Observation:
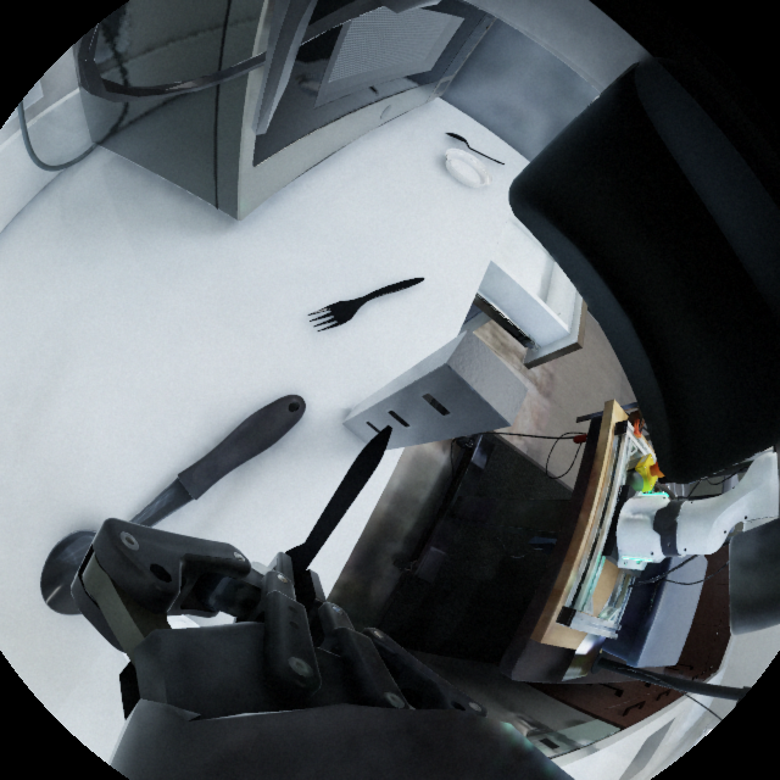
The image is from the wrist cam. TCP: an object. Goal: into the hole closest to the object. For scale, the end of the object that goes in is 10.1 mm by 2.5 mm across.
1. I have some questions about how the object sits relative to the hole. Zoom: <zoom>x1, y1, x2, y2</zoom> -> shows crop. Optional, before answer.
<zoom>320, 350, 450, 480</zoom>
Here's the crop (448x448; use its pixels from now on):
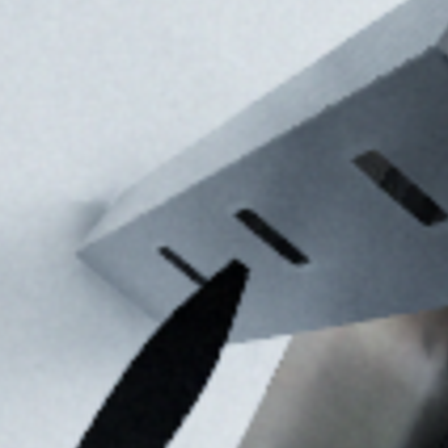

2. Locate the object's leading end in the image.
(240, 265)

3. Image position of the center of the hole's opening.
(272, 238)

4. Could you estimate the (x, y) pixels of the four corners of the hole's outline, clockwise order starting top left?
(231, 214), (248, 207), (313, 261), (294, 267)

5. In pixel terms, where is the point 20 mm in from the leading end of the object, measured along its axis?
(187, 348)

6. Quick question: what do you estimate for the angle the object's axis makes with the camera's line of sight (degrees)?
59

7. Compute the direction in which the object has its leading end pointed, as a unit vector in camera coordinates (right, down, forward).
[0.46, -0.66, 0.59]

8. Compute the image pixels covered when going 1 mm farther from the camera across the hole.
2.0

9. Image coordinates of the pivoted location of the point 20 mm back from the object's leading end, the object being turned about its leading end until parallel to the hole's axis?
(178, 351)

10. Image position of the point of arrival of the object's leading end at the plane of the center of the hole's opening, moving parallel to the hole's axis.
(256, 243)

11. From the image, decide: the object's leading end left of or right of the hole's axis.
Left

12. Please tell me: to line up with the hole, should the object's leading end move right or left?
Right

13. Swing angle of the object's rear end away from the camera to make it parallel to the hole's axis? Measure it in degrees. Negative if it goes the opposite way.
12

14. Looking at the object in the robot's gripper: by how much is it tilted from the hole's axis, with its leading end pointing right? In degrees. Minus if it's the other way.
-3

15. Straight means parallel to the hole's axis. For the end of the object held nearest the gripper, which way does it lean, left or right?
right

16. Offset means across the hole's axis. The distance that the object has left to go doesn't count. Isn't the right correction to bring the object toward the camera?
Yes

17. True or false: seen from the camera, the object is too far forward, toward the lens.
False

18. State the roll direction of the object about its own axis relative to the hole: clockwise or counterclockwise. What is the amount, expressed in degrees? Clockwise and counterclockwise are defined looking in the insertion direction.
Hard to tell from this view: somewhere between 19° clockwise and 17° counterclockwise. I'd look again from closer, or from another side.

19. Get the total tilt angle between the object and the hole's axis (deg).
12

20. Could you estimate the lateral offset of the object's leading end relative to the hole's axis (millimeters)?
7.3
